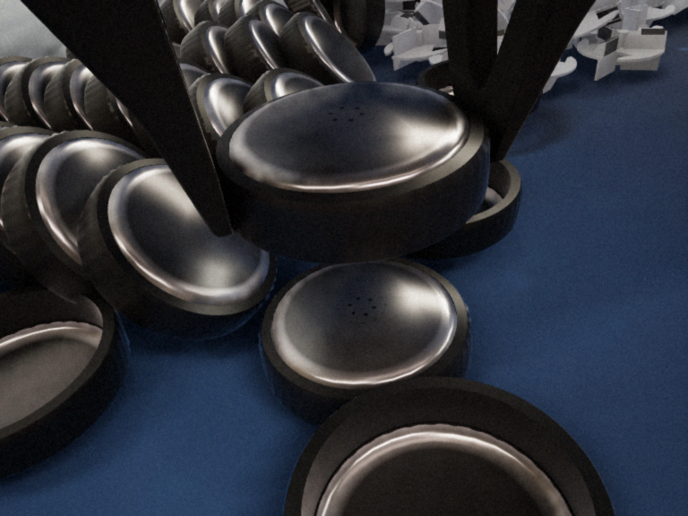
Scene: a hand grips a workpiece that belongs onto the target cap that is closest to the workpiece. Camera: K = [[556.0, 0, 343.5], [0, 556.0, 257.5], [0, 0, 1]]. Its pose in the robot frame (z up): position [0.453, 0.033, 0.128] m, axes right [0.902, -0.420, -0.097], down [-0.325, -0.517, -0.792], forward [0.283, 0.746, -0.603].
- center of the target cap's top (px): (361, 306)
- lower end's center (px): (353, 184)
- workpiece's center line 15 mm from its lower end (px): (346, 120)
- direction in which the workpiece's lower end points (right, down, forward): [0.09, 0.78, 0.61]
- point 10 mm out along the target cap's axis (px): (358, 276)
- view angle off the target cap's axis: 48°
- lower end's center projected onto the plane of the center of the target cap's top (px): (365, 310)
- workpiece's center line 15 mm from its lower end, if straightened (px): (346, 119)
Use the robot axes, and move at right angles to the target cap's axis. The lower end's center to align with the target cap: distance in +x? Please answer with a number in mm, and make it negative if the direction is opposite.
-0.2
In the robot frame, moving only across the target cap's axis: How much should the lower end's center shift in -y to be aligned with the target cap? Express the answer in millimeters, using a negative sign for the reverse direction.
-1.9
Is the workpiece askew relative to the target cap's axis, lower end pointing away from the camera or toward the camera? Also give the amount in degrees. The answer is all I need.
away, 1°
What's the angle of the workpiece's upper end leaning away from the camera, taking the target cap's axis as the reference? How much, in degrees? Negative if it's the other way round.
-1
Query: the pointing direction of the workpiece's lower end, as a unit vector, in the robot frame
[0.00, 0.01, -1.00]
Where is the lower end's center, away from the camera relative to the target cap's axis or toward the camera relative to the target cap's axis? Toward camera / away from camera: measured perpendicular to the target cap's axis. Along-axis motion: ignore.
toward
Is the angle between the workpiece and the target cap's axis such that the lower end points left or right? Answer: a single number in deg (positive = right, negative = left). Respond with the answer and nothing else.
0
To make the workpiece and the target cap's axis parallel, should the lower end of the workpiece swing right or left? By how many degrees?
0°
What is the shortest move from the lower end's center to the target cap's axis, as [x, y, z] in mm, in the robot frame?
[-0.2, 1.9, 0.0]
